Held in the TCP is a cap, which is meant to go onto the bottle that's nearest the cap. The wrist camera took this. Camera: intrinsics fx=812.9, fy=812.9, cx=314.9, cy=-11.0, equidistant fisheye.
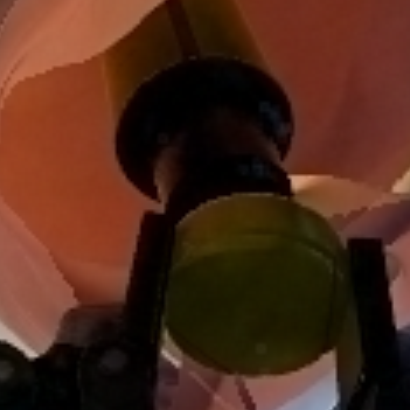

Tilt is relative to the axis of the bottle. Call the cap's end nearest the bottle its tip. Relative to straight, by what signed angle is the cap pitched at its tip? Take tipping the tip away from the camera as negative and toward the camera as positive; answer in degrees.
-10°
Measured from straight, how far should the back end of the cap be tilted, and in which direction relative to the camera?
10°, away from the camera
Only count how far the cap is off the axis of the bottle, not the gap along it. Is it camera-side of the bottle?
Yes.
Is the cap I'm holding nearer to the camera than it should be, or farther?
It's nearer than it should be.
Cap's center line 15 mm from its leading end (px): (255, 311)
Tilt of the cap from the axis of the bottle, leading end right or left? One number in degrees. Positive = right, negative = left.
13
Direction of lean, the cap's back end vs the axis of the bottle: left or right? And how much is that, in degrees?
Left, 13°
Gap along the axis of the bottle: 24.8 mm
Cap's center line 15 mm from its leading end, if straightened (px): (274, 315)
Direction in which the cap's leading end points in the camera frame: [-0.06, -0.36, 0.93]
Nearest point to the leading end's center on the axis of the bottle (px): (256, 278)
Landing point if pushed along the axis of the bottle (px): (229, 192)
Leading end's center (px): (255, 265)
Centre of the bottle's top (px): (230, 206)
